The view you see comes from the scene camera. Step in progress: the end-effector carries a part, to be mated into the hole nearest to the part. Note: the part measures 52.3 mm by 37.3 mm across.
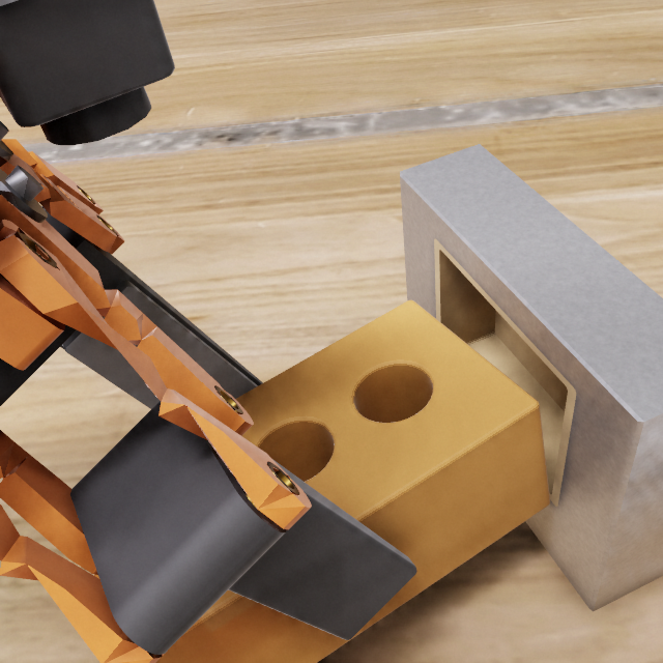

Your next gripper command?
Tilt the part's back end 8° toward the top of the picture, pivoting on its leading end. Turn it 7° clockwise, as seen from its back end. Shift the part 0.0050 m toward the top of the picture and 0.0017 m toward the viewer. Then push it straight in.
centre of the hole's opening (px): (494, 369)
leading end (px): (479, 396)
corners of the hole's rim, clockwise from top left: (439, 248), (568, 388), (551, 496), (441, 355)
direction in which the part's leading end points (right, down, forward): [0.85, -0.48, 0.23]
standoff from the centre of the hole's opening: 0.0061 m
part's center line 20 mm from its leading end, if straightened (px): (411, 425)
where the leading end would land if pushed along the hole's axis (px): (499, 387)
